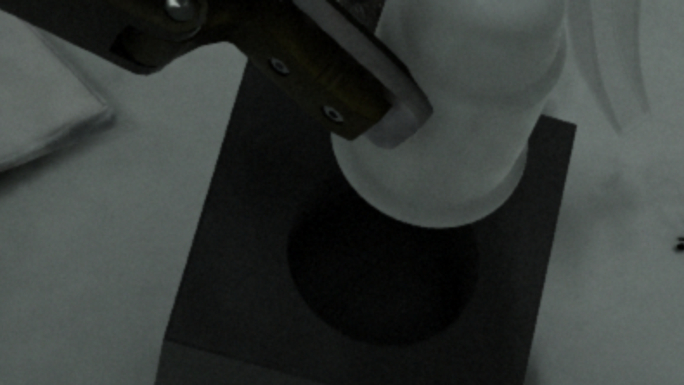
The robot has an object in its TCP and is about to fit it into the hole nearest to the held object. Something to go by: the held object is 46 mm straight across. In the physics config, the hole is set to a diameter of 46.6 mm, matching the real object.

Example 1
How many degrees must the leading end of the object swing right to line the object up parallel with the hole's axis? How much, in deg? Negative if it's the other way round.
0
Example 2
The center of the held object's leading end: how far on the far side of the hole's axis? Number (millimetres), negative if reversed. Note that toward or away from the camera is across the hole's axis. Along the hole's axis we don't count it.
19
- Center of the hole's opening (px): [384, 254]
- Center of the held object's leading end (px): [429, 136]
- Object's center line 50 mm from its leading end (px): [478, 28]
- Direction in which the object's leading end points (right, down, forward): [-0.25, 0.37, 0.90]
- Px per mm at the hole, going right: 4.2
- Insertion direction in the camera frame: [-0.25, 0.38, 0.89]
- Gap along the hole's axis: 27 mm
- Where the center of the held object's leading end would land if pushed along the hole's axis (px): [407, 188]
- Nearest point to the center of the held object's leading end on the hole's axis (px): [405, 205]
